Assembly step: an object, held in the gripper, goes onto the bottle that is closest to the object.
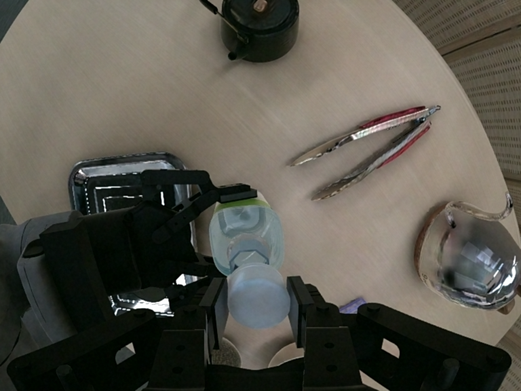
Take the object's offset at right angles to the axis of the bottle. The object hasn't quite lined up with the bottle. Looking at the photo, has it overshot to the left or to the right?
It has overshot to the right.
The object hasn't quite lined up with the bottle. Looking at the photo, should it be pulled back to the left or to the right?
It should be pulled back to the left.
